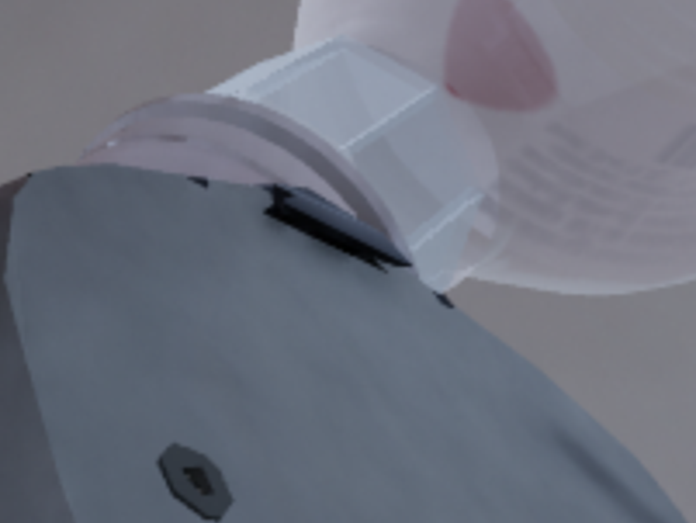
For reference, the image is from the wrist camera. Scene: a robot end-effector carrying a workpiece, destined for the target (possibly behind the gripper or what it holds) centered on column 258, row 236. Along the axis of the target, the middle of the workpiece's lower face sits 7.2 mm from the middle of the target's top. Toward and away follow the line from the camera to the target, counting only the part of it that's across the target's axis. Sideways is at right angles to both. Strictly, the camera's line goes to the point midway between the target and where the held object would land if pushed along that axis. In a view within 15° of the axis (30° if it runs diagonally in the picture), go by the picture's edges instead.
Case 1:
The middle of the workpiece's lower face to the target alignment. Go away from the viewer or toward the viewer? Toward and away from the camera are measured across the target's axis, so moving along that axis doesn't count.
Away
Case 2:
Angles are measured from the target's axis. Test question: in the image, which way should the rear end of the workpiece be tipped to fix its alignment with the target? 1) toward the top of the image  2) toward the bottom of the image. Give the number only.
1
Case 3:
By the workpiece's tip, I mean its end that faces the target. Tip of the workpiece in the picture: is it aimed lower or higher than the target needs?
higher
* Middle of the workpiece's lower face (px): (239, 277)
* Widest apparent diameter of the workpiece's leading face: 406 px
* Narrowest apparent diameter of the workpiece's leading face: 301 px
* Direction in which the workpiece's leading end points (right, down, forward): [0.45, -0.30, 0.84]
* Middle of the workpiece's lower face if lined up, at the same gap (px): (211, 269)
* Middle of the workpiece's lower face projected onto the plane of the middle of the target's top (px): (286, 244)
